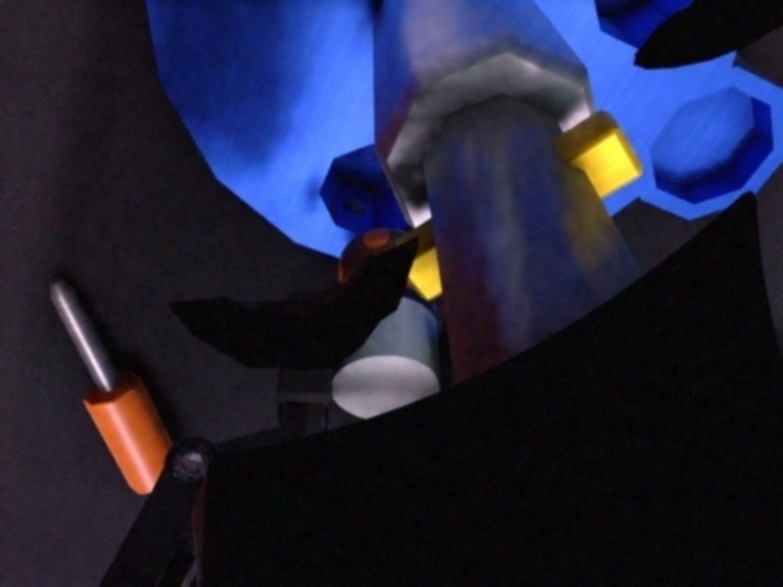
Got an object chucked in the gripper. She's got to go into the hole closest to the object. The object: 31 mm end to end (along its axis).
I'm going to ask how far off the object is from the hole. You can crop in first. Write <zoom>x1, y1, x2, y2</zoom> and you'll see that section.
<zoom>190, 30, 610, 450</zoom>
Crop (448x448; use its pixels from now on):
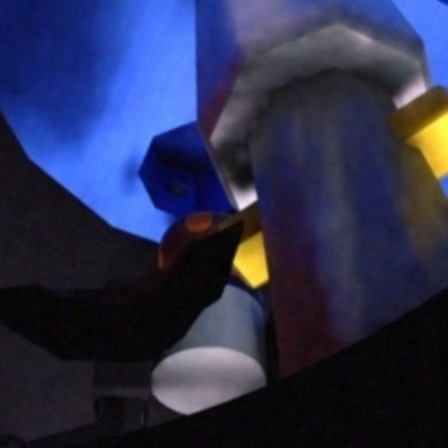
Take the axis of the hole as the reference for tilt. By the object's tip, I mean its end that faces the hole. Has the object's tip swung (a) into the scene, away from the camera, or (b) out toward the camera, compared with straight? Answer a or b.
b
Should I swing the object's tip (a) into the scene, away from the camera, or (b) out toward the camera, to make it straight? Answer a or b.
a
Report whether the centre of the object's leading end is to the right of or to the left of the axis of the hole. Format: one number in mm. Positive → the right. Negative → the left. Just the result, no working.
2
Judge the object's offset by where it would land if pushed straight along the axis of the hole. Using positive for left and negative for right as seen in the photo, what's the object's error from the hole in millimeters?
-2 mm
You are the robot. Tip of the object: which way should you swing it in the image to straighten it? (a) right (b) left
b
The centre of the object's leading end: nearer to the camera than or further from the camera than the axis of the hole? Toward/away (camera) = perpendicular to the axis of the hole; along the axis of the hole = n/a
further
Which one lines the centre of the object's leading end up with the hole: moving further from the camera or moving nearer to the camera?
nearer
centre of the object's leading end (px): [209, 244]
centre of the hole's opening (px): [194, 173]
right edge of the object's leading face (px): [259, 244]
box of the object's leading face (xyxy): [159, 206, 258, 279]
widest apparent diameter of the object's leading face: 99 px
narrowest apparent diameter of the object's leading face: 72 px
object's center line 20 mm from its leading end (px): [208, 329]
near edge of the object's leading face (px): [208, 206]
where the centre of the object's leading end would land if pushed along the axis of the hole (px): [208, 228]
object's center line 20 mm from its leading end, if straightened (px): [211, 313]
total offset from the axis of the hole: 12 mm
